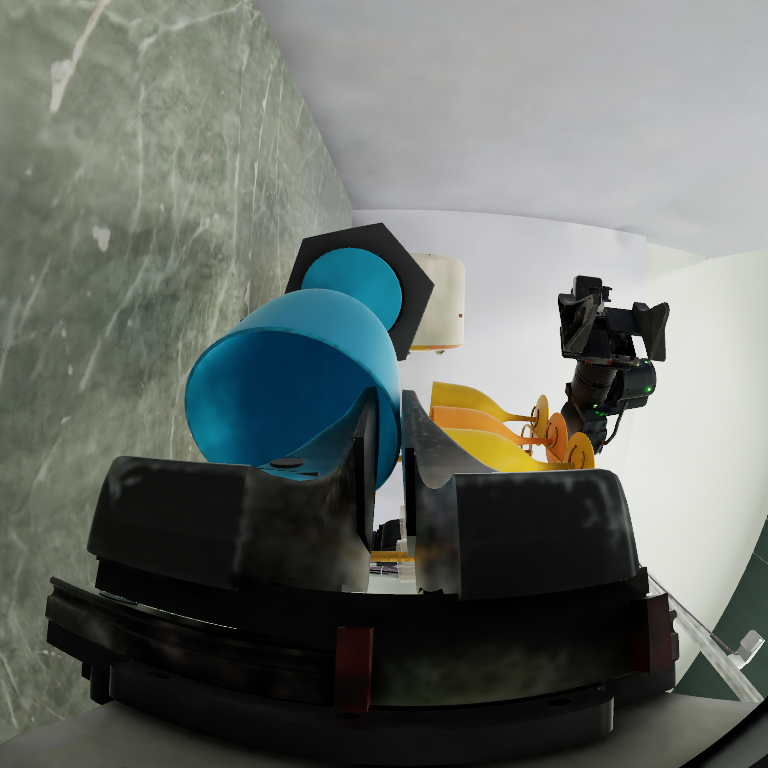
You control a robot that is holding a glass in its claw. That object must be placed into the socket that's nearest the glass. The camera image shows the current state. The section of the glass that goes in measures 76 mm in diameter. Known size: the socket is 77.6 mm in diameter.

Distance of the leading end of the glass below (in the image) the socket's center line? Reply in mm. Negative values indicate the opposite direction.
-0.7
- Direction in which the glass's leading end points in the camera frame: [0.07, -0.50, 0.86]
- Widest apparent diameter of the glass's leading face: 101 px
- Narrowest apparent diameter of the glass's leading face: 95 px
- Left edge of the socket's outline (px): (305, 299)
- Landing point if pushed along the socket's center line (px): (352, 297)
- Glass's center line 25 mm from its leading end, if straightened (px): (345, 298)
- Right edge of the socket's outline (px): (404, 298)
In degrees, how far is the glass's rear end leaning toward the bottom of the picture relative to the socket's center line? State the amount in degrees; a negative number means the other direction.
16
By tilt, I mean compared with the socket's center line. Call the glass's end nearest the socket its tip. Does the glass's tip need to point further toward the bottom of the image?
Yes
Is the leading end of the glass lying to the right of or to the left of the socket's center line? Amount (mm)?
1.1 mm left
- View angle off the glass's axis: 19°
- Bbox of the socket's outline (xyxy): [305, 248, 404, 347]
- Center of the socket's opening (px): (353, 298)
